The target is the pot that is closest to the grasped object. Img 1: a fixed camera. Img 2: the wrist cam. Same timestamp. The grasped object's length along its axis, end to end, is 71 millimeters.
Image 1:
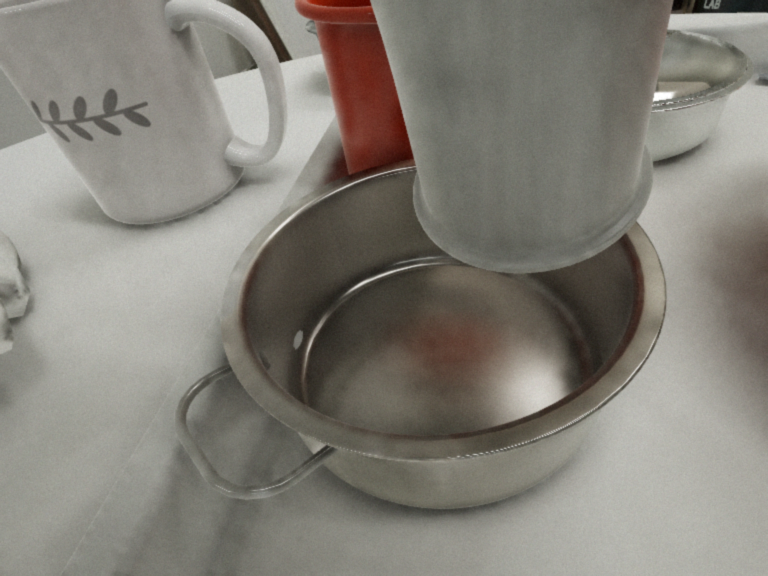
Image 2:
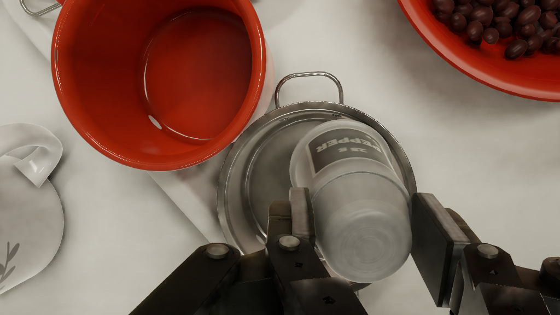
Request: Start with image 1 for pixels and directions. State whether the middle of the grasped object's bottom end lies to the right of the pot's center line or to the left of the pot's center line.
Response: right

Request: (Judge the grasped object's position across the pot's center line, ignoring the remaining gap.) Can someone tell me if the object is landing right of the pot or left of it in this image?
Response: It's landing right of it.

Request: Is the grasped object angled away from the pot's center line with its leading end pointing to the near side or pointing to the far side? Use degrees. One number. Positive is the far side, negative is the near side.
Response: 15

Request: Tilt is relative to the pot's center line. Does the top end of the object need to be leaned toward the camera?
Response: No

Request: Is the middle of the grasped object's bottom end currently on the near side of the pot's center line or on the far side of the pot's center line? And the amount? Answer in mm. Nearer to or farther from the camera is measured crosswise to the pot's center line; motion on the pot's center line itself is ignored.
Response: far side, 5 mm

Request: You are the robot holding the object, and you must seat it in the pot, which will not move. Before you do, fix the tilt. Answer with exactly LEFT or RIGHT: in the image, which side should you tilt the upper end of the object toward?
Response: RIGHT
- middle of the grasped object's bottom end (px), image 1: [523, 182]
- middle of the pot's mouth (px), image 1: [426, 256]
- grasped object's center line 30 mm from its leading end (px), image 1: [517, 45]
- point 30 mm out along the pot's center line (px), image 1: [412, 136]
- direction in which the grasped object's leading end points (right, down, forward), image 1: [0.29, 0.51, 0.81]
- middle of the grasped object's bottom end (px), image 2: [340, 168]
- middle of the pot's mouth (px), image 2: [315, 201]
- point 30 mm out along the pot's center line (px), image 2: [313, 213]
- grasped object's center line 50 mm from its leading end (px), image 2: [358, 218]
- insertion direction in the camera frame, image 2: [0.10, -0.08, 0.99]
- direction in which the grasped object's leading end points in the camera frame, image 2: [-0.01, -0.34, 0.94]
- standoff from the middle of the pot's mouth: 16 mm
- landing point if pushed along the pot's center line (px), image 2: [339, 164]
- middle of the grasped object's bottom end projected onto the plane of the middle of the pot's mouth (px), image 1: [519, 241]
